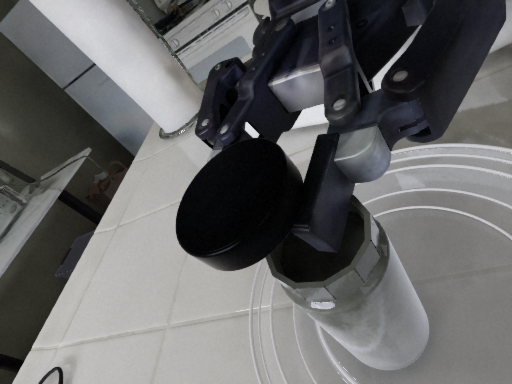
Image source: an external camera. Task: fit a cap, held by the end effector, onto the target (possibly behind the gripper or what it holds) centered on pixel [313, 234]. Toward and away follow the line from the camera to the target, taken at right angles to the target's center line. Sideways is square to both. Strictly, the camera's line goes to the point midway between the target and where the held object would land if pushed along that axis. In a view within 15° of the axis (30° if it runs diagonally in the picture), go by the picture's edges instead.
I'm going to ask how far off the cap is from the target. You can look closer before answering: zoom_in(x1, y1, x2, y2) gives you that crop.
zoom_in(140, 84, 440, 384)
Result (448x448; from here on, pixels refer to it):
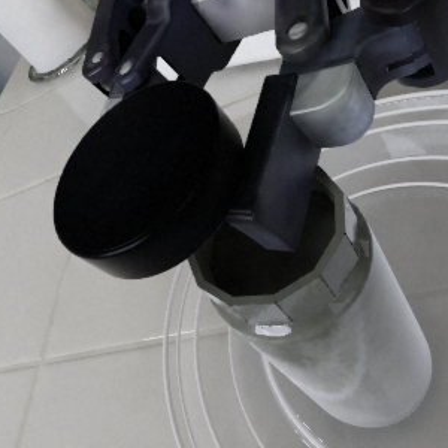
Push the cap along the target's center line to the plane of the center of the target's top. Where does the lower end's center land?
(194, 225)
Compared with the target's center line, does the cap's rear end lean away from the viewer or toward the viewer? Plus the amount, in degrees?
Toward, 2 deg
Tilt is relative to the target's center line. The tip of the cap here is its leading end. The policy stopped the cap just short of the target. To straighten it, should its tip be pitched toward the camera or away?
Its tip should be pitched toward the camera.
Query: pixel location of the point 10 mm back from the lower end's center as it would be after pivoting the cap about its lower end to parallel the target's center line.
(133, 160)
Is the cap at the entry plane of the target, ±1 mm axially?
No
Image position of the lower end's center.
(158, 186)
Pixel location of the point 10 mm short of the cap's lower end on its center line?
(131, 163)
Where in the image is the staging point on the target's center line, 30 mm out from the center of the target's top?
(194, 141)
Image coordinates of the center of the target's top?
(259, 225)
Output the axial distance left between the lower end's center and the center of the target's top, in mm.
17 mm
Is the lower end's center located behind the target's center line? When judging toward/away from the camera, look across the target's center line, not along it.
Yes
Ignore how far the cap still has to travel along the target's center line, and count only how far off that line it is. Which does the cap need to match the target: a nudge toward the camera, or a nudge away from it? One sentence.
It needs a nudge toward the camera.
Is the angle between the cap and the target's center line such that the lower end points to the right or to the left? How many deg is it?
Right, 5 deg
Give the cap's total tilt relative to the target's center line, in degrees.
5 deg
